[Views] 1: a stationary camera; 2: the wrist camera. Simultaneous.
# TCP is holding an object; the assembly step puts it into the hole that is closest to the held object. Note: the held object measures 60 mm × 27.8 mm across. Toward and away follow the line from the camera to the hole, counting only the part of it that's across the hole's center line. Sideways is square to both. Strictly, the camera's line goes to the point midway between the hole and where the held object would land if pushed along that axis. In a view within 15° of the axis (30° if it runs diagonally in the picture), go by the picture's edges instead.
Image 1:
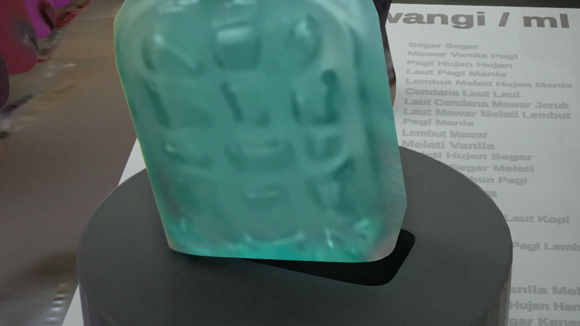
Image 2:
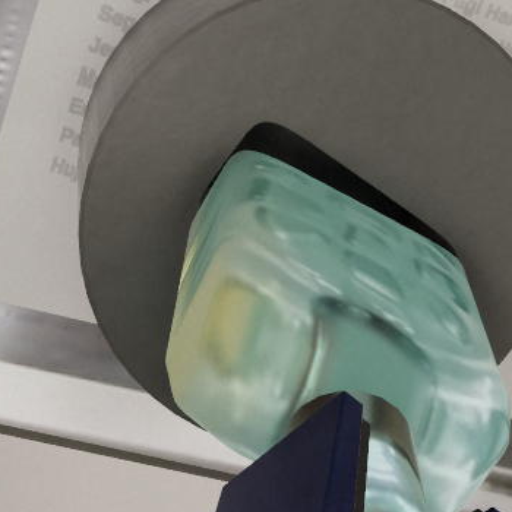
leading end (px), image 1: [288, 227]
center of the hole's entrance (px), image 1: [294, 236]
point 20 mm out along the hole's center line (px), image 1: [292, 170]
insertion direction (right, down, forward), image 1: [0.02, 0.86, 0.51]
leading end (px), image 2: [328, 250]
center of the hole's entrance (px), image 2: [332, 234]
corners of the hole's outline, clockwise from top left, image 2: [264, 109], [468, 253], [394, 347], [187, 213]
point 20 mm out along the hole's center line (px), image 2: [352, 265]
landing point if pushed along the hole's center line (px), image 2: [324, 243]
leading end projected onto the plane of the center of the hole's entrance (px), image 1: [288, 241]
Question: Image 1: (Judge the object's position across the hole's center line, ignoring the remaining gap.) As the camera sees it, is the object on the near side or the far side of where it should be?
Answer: the near side
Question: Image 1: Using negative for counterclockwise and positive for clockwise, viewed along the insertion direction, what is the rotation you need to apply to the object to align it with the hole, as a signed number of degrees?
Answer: +8°
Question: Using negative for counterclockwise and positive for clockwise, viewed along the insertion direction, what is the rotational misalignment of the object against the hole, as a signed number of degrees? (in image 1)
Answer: -8°
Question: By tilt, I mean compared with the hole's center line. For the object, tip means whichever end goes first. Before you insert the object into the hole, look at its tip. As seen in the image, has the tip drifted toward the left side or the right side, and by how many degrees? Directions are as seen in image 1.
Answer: The right side, 8 degrees
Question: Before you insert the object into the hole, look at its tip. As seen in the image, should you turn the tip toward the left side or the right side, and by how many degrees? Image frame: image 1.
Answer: The left side, 8 degrees
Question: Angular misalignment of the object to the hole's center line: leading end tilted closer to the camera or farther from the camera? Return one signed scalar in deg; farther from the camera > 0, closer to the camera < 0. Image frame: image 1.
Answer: 6
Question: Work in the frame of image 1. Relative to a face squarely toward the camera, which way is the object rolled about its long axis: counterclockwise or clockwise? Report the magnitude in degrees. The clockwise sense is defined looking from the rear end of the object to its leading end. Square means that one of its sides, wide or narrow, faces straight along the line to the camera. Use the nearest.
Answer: clockwise, 23°
